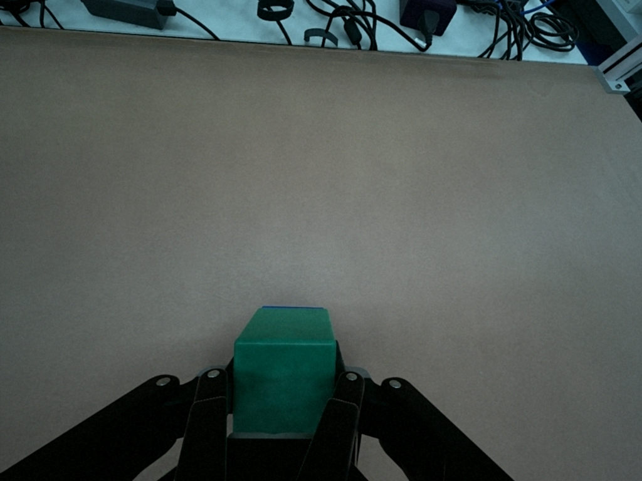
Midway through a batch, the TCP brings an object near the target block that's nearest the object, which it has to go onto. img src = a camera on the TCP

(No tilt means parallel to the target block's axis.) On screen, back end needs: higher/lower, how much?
Higher, 19°
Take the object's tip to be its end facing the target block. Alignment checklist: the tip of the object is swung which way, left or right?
right
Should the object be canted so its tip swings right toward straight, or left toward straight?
Left
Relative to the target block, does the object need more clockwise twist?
Yes.
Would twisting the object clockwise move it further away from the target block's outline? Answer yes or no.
No
